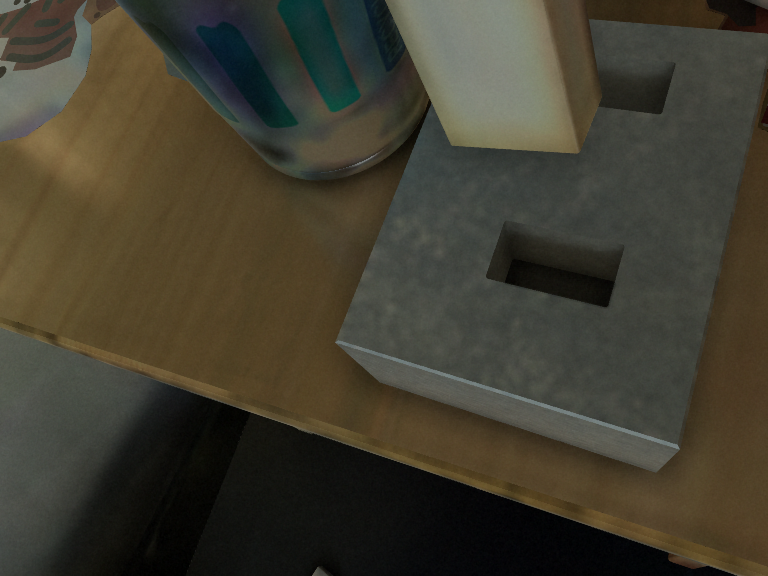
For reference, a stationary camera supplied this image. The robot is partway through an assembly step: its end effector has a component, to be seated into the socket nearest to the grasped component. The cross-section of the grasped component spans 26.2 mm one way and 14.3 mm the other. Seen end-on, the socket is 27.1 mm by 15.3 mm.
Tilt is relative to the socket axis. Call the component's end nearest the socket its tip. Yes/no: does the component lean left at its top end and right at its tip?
yes

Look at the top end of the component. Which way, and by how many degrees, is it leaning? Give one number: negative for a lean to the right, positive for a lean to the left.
+8°

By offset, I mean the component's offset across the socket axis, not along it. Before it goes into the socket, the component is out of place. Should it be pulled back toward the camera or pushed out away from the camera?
Pulled back

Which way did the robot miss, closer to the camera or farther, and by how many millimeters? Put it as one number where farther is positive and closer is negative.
+16 mm

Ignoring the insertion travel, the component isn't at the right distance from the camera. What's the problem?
It's too far from the camera.

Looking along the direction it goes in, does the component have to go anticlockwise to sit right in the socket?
Yes

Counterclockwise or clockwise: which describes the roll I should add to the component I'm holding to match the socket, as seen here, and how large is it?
Counterclockwise, 2°.

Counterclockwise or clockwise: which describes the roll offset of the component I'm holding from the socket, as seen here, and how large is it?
Clockwise, 2°.

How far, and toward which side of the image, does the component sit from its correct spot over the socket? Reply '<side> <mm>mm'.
left 3mm

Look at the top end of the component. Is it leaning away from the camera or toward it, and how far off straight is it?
Away from the camera, 10 degrees
